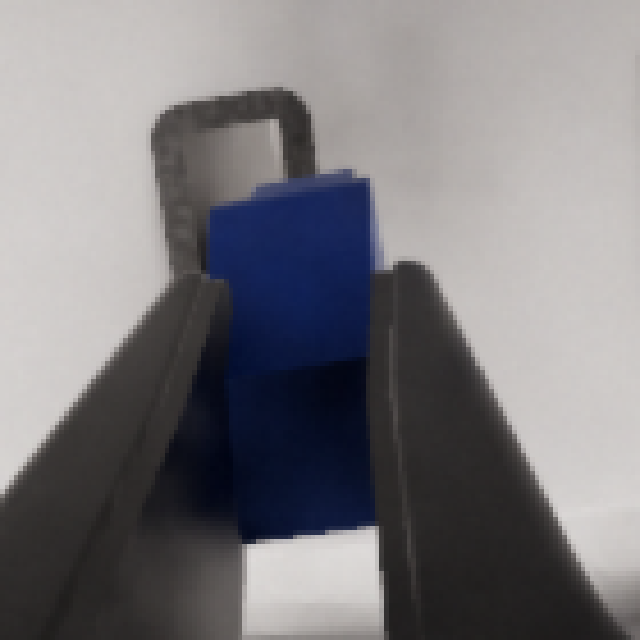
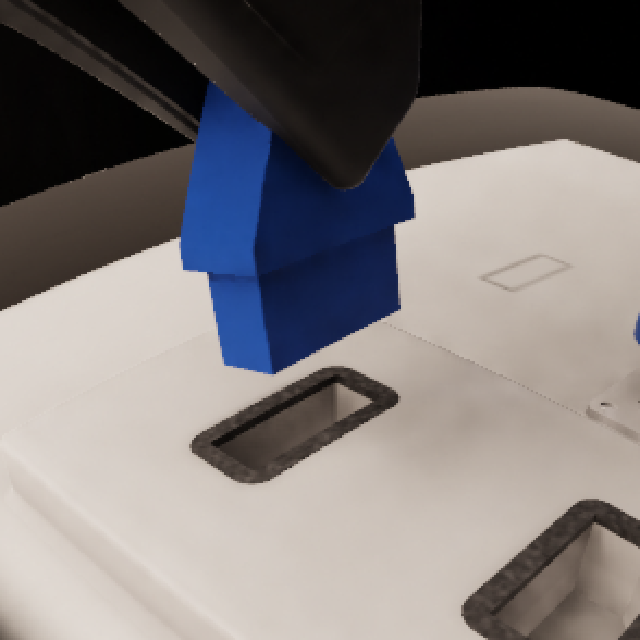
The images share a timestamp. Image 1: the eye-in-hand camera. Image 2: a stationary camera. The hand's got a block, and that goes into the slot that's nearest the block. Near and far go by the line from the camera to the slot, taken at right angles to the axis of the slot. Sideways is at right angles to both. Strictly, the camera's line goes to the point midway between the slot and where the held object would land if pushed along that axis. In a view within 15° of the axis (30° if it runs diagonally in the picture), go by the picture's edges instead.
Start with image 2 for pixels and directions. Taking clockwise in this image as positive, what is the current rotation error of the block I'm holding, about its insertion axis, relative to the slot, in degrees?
-3.7°
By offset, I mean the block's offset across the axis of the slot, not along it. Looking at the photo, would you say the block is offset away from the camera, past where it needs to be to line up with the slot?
No
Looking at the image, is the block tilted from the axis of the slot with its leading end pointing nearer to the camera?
Yes
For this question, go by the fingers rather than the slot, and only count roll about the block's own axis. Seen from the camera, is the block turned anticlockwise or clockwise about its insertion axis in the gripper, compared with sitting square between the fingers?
Anticlockwise
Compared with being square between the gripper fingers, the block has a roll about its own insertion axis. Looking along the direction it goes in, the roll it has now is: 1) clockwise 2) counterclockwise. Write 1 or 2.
2
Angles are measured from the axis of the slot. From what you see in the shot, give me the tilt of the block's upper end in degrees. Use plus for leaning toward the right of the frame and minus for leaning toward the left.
-7.0°
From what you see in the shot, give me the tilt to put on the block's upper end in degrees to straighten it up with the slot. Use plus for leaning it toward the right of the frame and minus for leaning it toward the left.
7.0°
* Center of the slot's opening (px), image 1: (247, 253)
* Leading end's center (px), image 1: (328, 307)
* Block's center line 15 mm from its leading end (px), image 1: (317, 382)
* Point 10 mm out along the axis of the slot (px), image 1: (261, 289)
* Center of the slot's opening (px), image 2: (298, 418)
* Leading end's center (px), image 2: (316, 334)
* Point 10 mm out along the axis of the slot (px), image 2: (296, 338)
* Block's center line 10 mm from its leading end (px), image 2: (303, 235)
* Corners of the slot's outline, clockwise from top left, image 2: (207, 443), (336, 373), (383, 397), (253, 472)
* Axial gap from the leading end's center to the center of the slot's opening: 12 mm
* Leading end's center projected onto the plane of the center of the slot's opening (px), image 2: (316, 438)
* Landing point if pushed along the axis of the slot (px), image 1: (305, 261)
